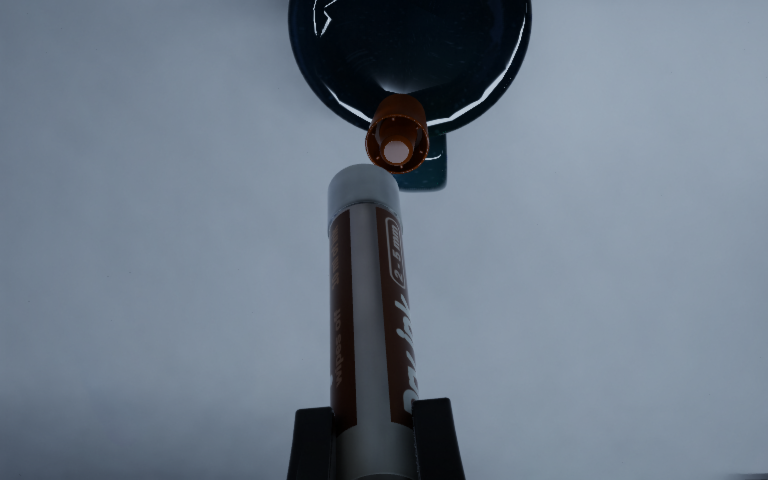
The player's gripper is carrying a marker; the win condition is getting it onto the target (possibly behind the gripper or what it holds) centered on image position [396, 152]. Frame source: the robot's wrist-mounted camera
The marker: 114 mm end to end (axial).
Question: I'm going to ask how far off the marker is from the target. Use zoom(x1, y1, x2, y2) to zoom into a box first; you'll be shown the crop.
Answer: zoom(300, 120, 460, 280)
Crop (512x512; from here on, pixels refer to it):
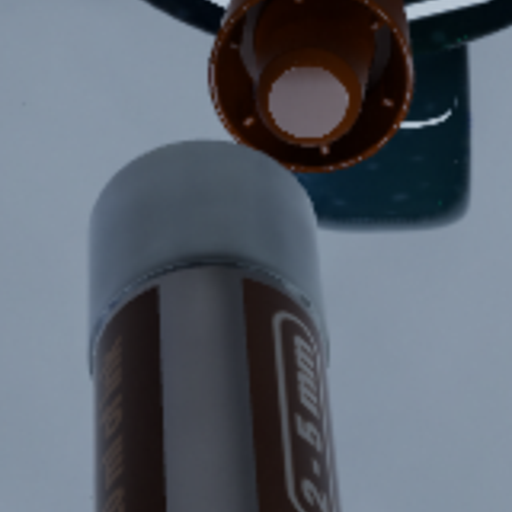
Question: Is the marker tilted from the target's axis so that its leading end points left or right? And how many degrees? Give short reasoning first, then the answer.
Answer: Leading end at (202, 232)
30 mm back along its center line: (215, 480)
If it were straight, that would be at (165, 412)
The difference has a component of 60.4 px right
At about 14.32 px/mm, that's 60.4 / 14.32 = 4.2 mm
Its tail end leans asin(4.2 / 30) = 8° that way, so its leading end points left
Answer: 8° left
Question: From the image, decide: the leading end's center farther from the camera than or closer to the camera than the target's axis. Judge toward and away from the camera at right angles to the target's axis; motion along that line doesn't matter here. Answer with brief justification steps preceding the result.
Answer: Leading end at (202, 232), target at (307, 102)
Gap along the axis ≈ 25.3 mm
Pushed straight on, it lands at (226, 110)
Its miss has a component of 21.4 px farther from the camera
Scale that way ≈ 10.83 px/mm
Offset = 21.4 / 10.83 = 2.0 mm
Answer: Farther
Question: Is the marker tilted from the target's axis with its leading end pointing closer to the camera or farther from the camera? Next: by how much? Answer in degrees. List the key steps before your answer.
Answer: If it were straight, the marker would be seen about 25° from end-on
It's seen about 36° from end-on
Its tail end leans 36 - 25 = 11° farther from the camera, so its leading end points closer to the camera
Answer: 11° closer
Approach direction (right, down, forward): [0.06, -0.46, 0.89]
